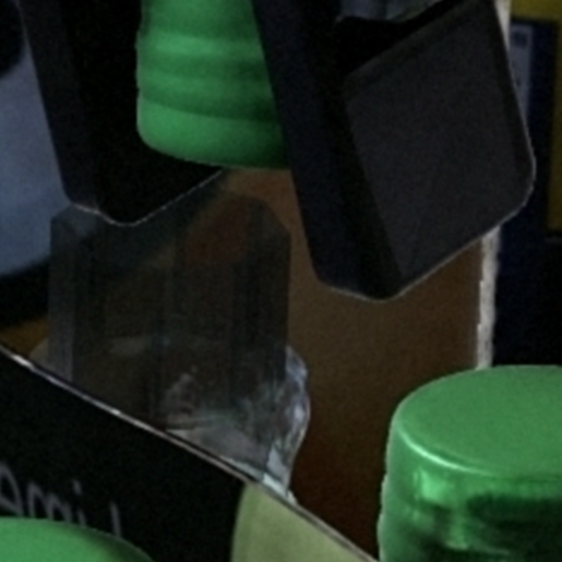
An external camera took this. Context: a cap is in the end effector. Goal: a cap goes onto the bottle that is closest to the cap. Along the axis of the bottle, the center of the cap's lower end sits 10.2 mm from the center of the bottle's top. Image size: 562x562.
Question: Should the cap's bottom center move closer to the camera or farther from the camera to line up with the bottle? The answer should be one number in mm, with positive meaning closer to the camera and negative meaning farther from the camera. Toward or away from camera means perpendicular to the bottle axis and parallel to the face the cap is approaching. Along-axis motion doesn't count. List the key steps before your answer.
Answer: Bottom at (284, 144), bottle at (170, 226)
Gap along the axis ≈ 10.2 mm
Pushed straight on, it lands at (280, 252)
Its miss has a component of 22.4 px closer to the camera
Scale that way ≈ 4.53 px/mm
Offset = 22.4 / 4.53 = 4.9 mm
Answer: -4.9

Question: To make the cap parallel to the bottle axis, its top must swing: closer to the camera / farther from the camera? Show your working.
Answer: Bottom at (284, 144)
10 mm back along its center line: (288, 31)
If it were straight, that would be at (288, 37)
The difference has a component of 8.2 px farther from the camera
At about 4.24 px/mm, that's 8.2 / 4.24 = 1.9 mm
Its top leans asin(1.9 / 10) = 11° that way, so its bottom points closer to the camera
Answer: Closer

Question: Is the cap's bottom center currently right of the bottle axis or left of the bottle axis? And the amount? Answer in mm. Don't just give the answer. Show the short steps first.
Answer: Bottom at (284, 144), bottle at (170, 226)
Gap along the axis ≈ 10.2 mm
Pushed straight on, it lands at (280, 252)
Its miss has a component of 110.8 px right
Scale that way ≈ 11.41 px/mm
Offset = 110.8 / 11.41 = 9.7 mm
Answer: Right, 9.7 mm

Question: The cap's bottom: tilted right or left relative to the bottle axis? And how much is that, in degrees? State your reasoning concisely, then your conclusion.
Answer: Bottom at (284, 144)
10 mm back along its center line: (288, 31)
If it were straight, that would be at (288, 37)
The difference has a component of 0.6 px right
At about 11.6 px/mm, that's 0.6 / 11.6 = 0.1 mm
Its top leans asin(0.1 / 10) = 1° that way, so its bottom points left
Answer: Left, 1°
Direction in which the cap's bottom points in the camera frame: [-0.04, 0.98, 0.20]
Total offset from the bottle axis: 10.9 mm
